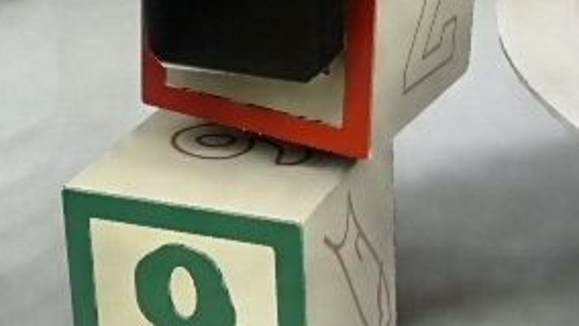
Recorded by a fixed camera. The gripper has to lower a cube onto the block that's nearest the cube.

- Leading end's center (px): [308, 87]
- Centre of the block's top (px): [231, 151]
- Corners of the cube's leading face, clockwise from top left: [139, 104], [260, 26], [470, 71], [368, 162]
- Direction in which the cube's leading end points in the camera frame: [0.00, 0.94, 0.34]
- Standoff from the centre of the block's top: 4.3 mm
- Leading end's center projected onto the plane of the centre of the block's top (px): [310, 120]
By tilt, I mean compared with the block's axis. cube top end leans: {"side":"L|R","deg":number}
{"side":"R","deg":4}
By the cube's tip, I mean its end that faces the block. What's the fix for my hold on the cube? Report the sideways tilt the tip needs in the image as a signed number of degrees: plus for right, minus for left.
4°
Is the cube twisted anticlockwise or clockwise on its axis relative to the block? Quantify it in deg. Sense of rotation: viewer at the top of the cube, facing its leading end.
5 deg clockwise
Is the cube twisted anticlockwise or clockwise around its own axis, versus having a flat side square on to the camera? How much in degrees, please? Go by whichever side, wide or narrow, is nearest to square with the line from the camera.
26 deg clockwise
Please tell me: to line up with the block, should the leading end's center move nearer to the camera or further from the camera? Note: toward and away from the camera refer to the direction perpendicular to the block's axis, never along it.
Nearer
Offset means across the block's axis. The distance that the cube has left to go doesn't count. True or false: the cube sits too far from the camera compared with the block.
True
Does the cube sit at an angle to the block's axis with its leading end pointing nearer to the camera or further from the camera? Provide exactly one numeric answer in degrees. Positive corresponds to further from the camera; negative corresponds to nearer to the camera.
2
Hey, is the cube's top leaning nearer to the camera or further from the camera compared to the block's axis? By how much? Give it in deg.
2 deg nearer
